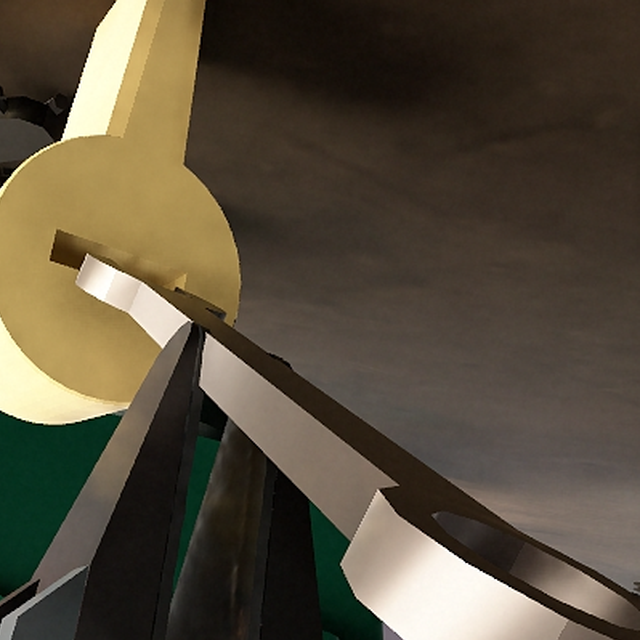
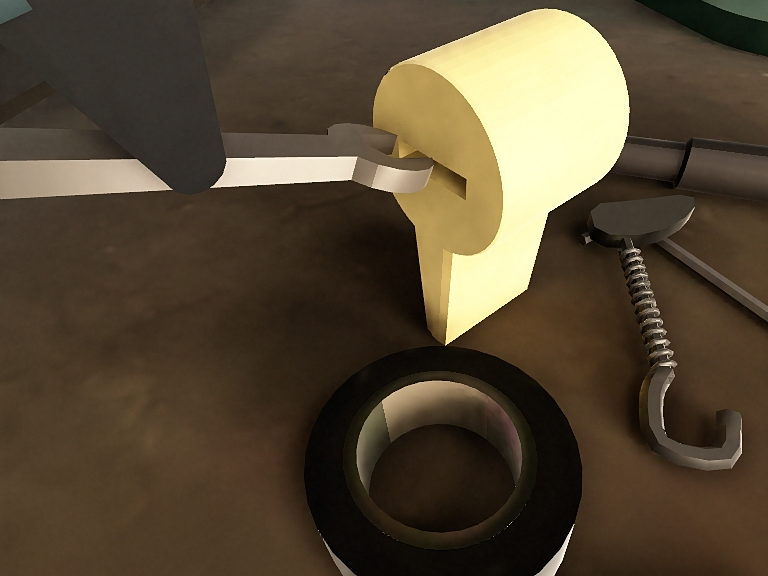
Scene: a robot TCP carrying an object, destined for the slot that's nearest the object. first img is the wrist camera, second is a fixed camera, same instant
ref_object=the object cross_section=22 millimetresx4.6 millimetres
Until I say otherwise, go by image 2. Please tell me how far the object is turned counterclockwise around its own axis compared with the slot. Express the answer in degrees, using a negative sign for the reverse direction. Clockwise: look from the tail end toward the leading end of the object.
-5
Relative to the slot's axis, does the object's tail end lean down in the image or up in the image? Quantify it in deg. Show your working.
Leading end at (411, 156)
50 mm back along its center line: (171, 159)
If it were straight, that would be at (189, 264)
The difference has a component of 90.6 px up in the image
At about 6.56 px/mm, that's 90.6 / 6.56 = 13.8 mm
Its tail end leans asin(13.8 / 50) = 16° that way, so its leading end points down in the image
Answer: Up, 16°
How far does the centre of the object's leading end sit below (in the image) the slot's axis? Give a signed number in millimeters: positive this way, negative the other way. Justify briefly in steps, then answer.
Leading end at (411, 156), slot at (430, 168)
Gap along the axis ≈ 3.0 mm
Pushed straight in, it lands at (422, 150)
Its miss has a component of 19.3 px up in the image
Scale that way ≈ 4.71 px/mm
Offset = 19.3 / 4.71 = 4.1 mm
Answer: -4.1
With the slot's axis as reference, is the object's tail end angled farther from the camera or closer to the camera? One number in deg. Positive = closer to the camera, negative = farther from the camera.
19
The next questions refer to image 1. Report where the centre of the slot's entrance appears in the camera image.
(120, 267)
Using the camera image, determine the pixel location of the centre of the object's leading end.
(138, 286)
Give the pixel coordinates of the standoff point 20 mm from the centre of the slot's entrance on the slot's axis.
(172, 232)
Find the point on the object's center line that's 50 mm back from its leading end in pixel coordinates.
(231, 365)
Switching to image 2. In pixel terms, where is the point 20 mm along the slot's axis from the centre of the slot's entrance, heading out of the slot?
(354, 206)
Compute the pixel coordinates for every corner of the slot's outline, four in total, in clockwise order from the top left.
(397, 138), (466, 179), (465, 200), (399, 158)
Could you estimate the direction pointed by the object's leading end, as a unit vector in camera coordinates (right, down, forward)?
[0.72, -0.20, 0.66]
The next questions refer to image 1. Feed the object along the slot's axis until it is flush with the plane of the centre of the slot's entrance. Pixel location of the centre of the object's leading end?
(131, 290)
